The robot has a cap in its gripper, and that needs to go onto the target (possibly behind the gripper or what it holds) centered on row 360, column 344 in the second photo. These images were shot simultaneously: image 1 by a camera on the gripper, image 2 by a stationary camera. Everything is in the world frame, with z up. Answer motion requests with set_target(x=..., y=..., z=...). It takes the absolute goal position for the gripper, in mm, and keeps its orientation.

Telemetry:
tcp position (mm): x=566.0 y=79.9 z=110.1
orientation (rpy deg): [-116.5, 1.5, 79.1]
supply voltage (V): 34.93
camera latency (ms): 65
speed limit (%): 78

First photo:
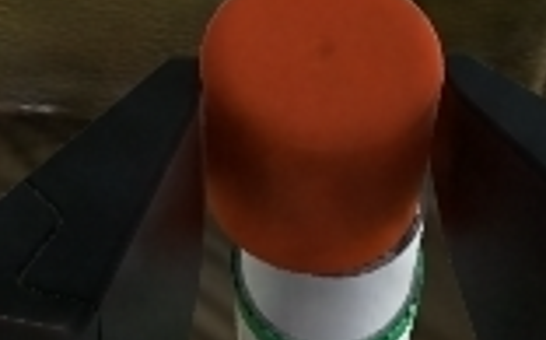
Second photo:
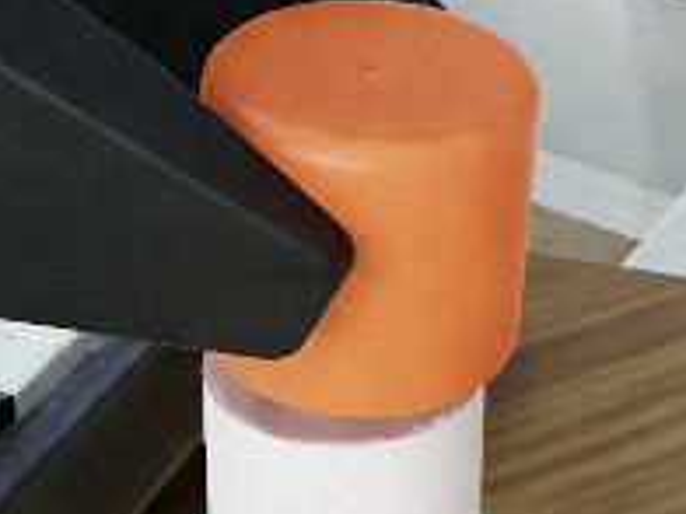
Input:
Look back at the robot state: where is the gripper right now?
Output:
x=566.0 y=79.9 z=110.1
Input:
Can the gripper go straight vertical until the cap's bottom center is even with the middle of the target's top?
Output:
set_target(x=566.0, y=79.9, z=107.5)
